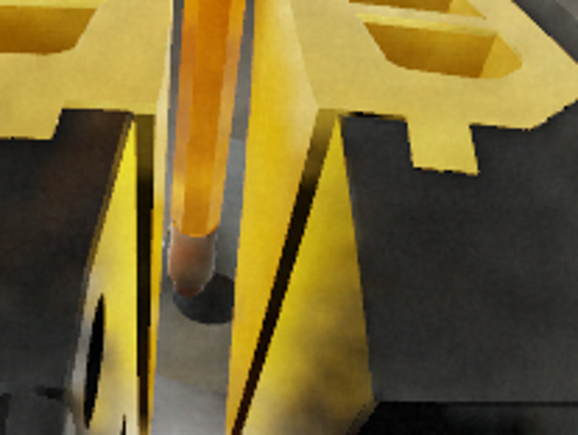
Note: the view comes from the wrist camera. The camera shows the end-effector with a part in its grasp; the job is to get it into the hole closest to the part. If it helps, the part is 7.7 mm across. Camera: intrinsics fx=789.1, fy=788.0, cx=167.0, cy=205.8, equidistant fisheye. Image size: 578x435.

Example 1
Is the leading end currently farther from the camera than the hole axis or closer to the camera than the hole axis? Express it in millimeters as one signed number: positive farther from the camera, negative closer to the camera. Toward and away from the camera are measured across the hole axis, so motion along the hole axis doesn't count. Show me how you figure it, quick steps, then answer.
Leading end at x=188, y=286, hole at x=208, y=297
Gap along the axis ≈ 0.2 mm
Pushed straight in, it lands at x=188, y=287
Its miss has a component of 6.2 px farther from the camera
Scale that way ≈ 4.16 px/mm
Offset = 6.2 / 4.16 = 1.5 mm
Answer: 1.5
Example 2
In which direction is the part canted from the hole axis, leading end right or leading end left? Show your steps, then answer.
Leading end at x=188, y=286
50 mm back along its center line: x=212, y=31
If it were straight, that would be at x=233, y=26
The difference has a component of 20.1 px left
At about 7.54 px/mm, that's 20.1 / 7.54 = 2.7 mm
Its rear end leans asin(2.7 / 50) = 3° that way, so its leading end points right
Answer: Right
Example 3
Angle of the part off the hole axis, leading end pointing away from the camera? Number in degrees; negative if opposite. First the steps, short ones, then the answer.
If it were straight, the part would be seen about 44° from end-on
It's seen about 42° from end-on
Its rear end leans 44 - 42 = 2° closer to the camera, so its leading end points farther from the camera
Answer: 2
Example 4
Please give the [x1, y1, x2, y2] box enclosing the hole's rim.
[172, 271, 244, 324]
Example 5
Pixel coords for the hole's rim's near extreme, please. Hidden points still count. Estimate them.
x=203, y=324
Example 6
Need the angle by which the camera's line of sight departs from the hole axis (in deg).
44°
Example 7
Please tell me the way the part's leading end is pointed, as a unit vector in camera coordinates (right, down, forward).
[-0.04, 0.74, 0.68]
